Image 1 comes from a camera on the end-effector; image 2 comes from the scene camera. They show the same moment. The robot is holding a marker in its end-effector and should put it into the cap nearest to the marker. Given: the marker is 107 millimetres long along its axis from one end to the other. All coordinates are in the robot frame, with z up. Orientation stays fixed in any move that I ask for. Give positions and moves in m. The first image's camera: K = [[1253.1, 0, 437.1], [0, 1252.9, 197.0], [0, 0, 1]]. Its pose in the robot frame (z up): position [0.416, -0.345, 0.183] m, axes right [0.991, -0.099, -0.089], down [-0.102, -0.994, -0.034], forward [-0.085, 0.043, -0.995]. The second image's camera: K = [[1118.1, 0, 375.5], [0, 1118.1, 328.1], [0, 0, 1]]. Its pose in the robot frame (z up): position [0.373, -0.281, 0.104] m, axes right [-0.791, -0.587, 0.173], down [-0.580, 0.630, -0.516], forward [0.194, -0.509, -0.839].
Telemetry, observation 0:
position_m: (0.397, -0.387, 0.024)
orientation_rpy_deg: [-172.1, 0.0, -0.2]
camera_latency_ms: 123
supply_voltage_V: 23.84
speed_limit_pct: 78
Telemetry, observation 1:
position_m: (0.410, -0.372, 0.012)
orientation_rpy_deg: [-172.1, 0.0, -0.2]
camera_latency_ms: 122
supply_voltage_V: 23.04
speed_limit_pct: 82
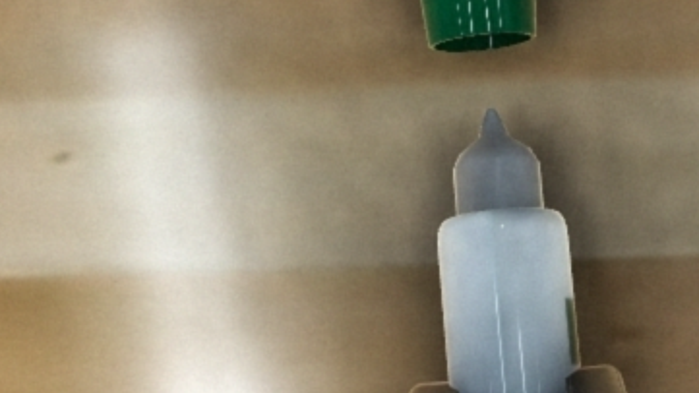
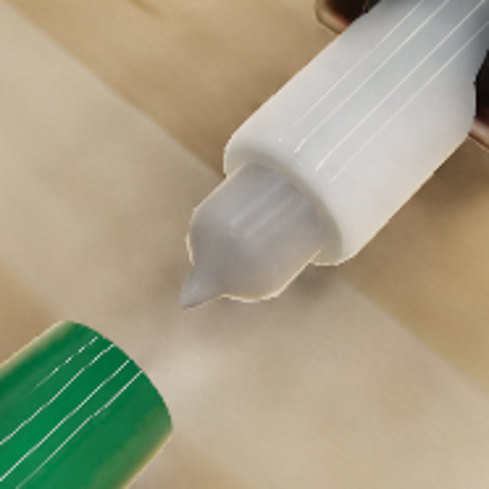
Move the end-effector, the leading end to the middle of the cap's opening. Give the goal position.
(0.410, -0.362, 0.010)
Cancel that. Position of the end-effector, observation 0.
(0.397, -0.387, 0.024)
